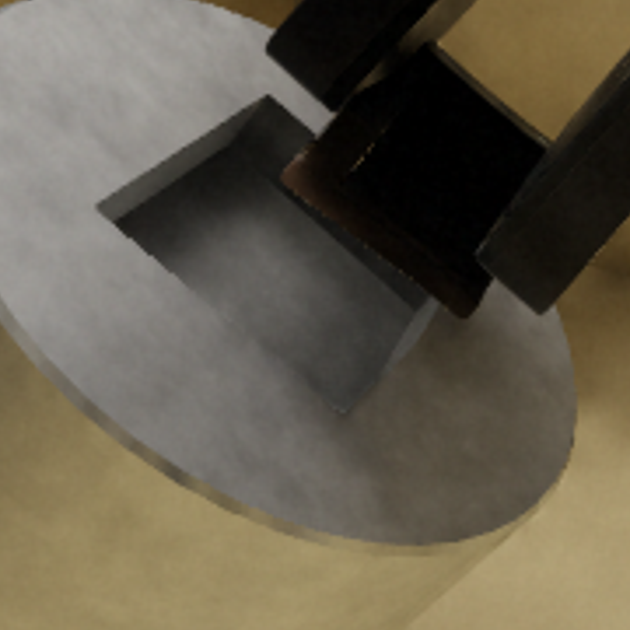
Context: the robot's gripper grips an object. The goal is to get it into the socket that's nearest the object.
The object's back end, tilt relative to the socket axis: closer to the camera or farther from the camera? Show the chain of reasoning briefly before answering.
Leading end at (398, 214)
10 mm back along its center line: (478, 122)
If it were straight, that would be at (473, 131)
The difference has a component of 12.6 px farther from the camera
At about 5.88 px/mm, that's 12.6 / 5.88 = 2.1 mm
Its back end leans asin(2.1 / 10) = 12° that way, so its leading end points closer to the camera
Answer: farther
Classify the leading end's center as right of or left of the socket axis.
right
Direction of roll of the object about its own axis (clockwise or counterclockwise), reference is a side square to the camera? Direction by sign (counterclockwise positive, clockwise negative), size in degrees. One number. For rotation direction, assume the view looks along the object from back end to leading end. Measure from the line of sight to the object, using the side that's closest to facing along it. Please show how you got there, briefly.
Across its leading end, its midline runs from (309, 143) to (484, 282)
Square to the camera, that would run from (311, 141) to (483, 285)
So it's rolled about 4° counterclockwise
Answer: +4
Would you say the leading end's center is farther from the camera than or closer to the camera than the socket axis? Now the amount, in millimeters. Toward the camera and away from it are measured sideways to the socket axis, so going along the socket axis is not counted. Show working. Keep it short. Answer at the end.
Leading end at (398, 214), socket at (305, 244)
Gap along the axis ≈ 4.5 mm
Pushed straight in, it lands at (366, 250)
Its miss has a component of 35.1 px farther from the camera
Scale that way ≈ 7.19 px/mm
Offset = 35.1 / 7.19 = 4.9 mm
Answer: farther, 4.9 mm
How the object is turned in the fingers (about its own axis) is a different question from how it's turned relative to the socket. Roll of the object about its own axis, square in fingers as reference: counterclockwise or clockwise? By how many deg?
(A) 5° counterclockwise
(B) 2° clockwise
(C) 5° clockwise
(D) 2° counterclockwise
A
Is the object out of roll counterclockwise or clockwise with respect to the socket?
counterclockwise
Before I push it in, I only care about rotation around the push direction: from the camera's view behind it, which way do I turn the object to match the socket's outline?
Clockwise
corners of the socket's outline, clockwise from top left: (92, 206), (269, 92), (470, 273), (348, 425)
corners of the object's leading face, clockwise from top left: (336, 112), (495, 241), (469, 331), (276, 180)
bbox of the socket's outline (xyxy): [92, 92, 470, 425]
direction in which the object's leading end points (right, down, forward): [-0.67, 0.70, 0.24]
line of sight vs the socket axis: 55°
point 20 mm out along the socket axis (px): (458, 67)
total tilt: 12°
